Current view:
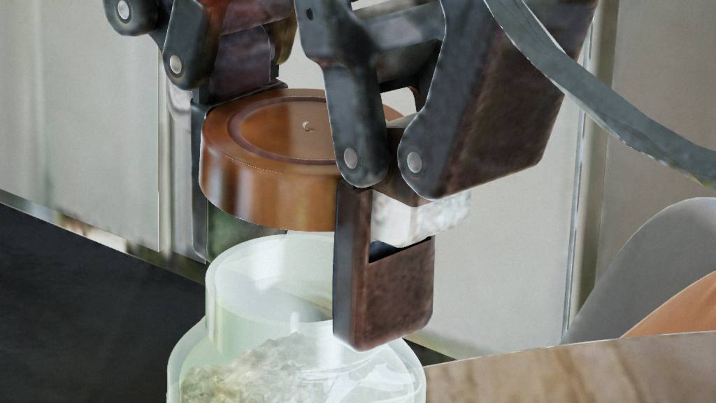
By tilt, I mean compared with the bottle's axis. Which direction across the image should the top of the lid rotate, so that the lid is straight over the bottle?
Left

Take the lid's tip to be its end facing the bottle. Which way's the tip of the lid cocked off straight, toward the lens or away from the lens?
Toward

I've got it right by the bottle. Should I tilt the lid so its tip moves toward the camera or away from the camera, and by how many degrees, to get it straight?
Tip away from the camera, 4°

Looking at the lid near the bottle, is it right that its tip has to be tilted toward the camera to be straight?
No

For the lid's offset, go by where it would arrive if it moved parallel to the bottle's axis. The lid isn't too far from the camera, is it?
Yes, it is.

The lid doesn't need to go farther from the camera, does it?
No, it doesn't.

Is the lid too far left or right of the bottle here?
right

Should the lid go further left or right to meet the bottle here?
left
